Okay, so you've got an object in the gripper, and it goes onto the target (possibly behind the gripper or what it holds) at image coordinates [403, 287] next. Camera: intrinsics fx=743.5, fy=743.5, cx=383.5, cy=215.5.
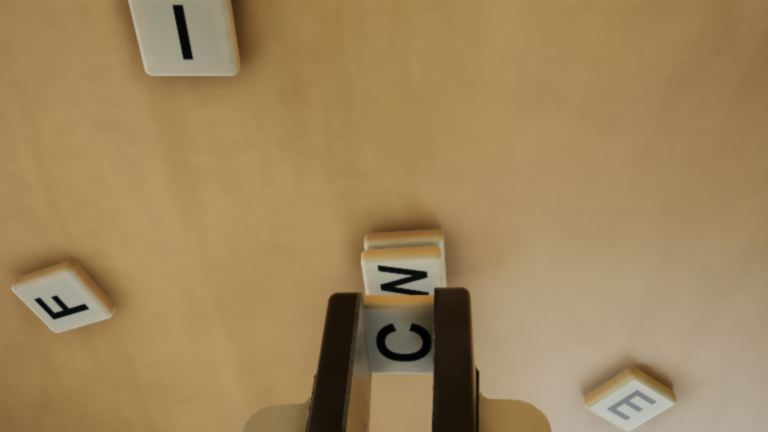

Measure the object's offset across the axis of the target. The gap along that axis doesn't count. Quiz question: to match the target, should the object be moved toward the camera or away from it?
Away from it
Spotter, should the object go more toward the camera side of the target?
No
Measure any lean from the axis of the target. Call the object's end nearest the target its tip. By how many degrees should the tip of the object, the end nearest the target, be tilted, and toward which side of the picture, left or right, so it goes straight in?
2° to the left
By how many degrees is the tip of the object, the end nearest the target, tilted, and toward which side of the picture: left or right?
2° to the right
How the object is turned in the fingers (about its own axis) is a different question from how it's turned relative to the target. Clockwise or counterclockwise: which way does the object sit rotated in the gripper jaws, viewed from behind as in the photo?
Clockwise
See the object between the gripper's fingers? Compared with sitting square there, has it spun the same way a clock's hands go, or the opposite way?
It has spun the same way as a clock's hands, by 2°.
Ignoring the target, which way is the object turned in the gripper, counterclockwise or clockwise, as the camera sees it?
It's turned clockwise in the gripper.
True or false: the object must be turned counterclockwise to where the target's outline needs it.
True
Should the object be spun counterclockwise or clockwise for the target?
Counterclockwise
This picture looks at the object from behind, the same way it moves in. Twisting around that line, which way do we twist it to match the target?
Counterclockwise.
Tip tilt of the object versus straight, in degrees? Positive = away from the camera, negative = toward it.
+11°
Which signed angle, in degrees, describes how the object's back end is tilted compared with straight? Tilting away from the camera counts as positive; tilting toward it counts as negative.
-11°
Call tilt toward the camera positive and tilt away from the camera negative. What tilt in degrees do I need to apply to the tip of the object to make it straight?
+11°
